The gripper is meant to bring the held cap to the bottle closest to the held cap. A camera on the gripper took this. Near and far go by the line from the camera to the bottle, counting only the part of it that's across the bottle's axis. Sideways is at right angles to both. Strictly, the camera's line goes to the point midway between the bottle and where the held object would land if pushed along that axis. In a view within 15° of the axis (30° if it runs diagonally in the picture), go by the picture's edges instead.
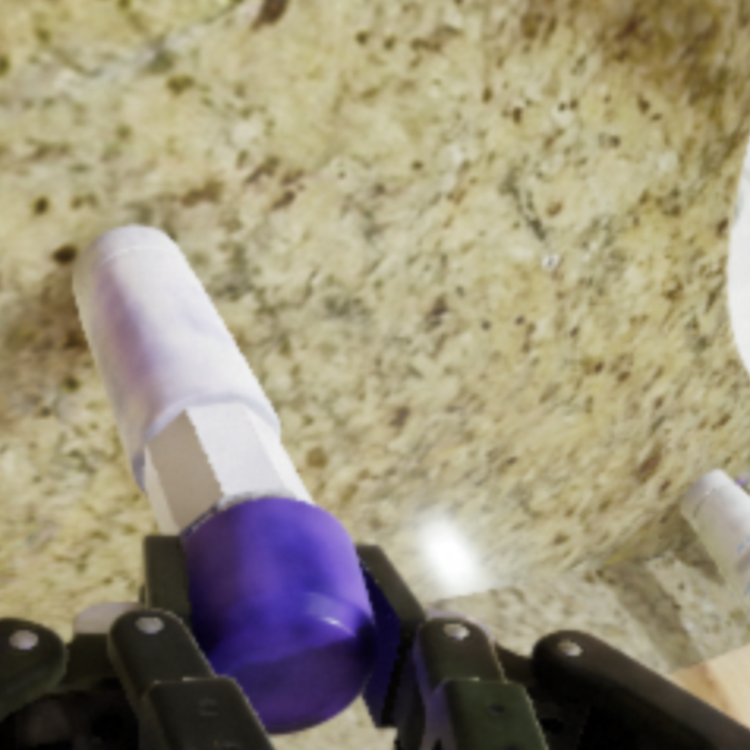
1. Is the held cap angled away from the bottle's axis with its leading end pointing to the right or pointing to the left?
Right

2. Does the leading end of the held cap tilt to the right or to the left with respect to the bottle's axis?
Right

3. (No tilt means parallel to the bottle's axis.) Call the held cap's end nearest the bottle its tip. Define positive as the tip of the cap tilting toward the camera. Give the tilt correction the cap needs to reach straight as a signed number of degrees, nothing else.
11
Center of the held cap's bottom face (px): (264, 565)
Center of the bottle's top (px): (246, 543)
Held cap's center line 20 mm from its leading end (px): (277, 639)
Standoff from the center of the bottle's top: 6.4 mm
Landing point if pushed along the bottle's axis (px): (253, 542)
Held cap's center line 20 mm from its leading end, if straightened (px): (298, 644)
